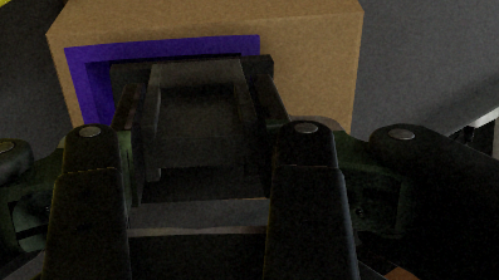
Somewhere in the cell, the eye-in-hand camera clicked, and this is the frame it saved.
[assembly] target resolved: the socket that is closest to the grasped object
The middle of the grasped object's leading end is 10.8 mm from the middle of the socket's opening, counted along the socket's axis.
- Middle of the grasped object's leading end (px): [195, 132]
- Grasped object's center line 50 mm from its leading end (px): [197, 209]
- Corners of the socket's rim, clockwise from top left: [84, 61], [241, 51], [246, 178], [114, 182]
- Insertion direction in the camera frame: [0.08, -0.58, 0.81]
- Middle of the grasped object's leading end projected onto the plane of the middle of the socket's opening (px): [196, 116]
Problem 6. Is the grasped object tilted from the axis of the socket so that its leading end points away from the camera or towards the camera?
Away
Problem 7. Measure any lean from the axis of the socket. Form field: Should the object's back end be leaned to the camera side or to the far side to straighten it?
The back end should be leaned 11.1° to the far side.
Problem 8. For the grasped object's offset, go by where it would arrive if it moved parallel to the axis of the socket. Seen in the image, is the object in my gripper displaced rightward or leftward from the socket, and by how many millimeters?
Rightward, 10 mm
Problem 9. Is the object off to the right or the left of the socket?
It's off to the right.
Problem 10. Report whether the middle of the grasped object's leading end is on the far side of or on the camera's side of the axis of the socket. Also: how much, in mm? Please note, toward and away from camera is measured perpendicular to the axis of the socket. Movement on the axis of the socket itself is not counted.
Camera's side, 5 mm
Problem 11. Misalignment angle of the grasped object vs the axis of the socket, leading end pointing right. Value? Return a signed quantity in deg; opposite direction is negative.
-2.4
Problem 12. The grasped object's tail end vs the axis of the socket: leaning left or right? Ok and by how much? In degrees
Right, 2.4°
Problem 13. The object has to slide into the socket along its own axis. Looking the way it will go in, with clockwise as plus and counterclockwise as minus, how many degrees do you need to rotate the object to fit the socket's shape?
-1.8°
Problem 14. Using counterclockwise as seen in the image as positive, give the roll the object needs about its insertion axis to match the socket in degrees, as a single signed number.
1.8
